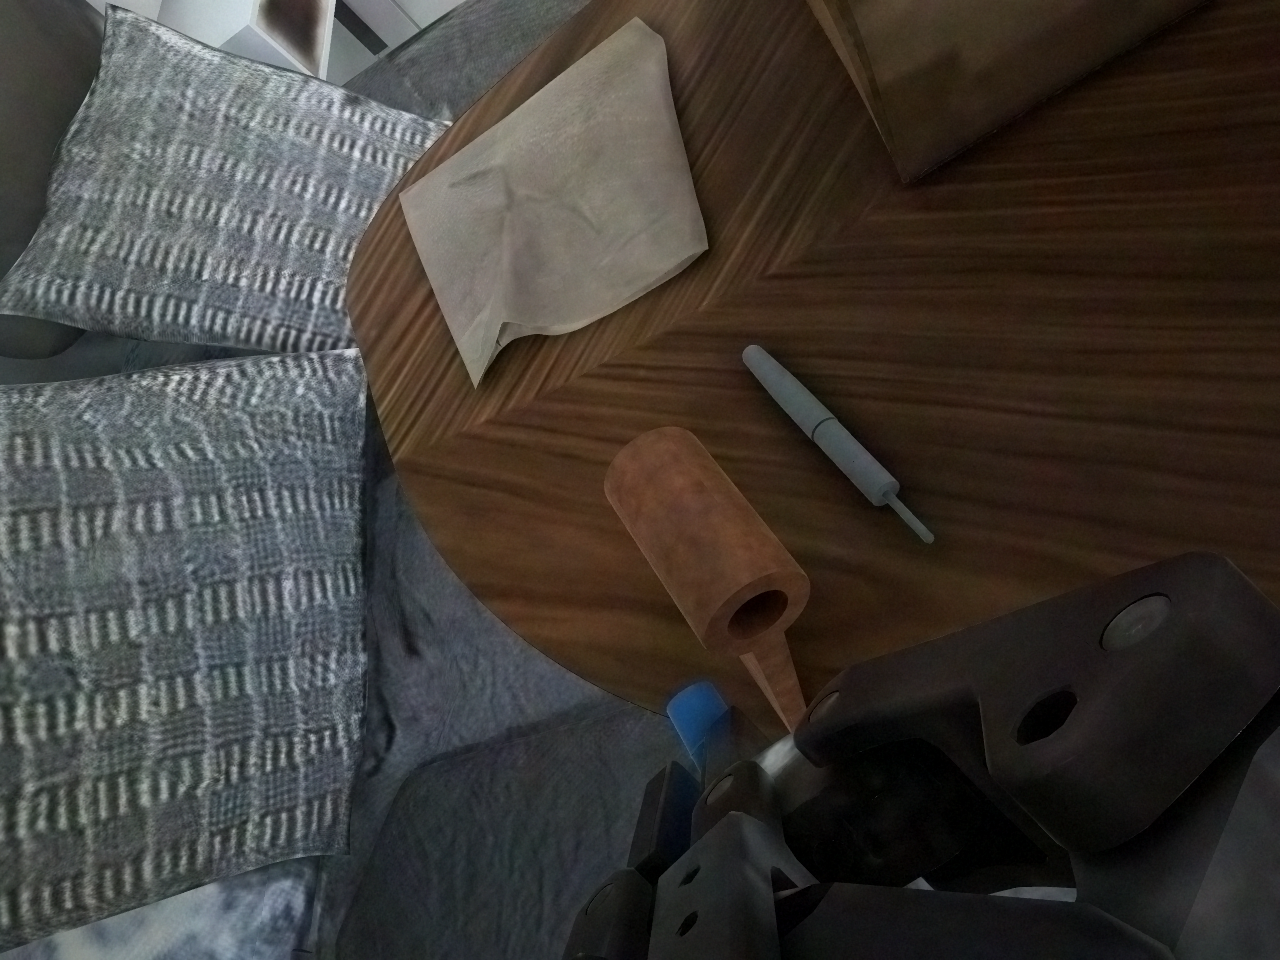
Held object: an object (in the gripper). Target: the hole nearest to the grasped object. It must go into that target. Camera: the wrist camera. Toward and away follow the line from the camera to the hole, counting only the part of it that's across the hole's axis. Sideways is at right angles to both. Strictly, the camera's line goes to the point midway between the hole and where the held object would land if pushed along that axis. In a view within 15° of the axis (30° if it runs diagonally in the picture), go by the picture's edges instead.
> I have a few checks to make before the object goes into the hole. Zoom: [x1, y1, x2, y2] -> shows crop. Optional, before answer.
[570, 540, 870, 840]
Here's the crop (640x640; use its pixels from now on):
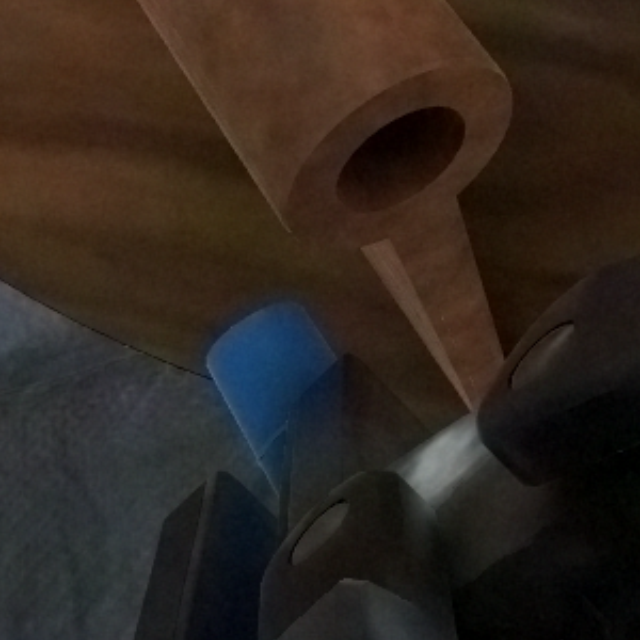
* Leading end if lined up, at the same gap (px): (412, 176)
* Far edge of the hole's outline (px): (418, 192)
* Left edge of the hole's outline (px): (338, 202)
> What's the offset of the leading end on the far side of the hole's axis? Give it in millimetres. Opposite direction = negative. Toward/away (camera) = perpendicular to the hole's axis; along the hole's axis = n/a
8.1
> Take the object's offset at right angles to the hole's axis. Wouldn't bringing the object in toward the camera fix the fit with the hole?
Yes
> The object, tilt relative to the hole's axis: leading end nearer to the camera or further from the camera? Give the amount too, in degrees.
Nearer, 7°
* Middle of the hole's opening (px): (401, 160)
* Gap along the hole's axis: 2.0 mm
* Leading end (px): (254, 335)
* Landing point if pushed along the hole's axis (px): (243, 318)
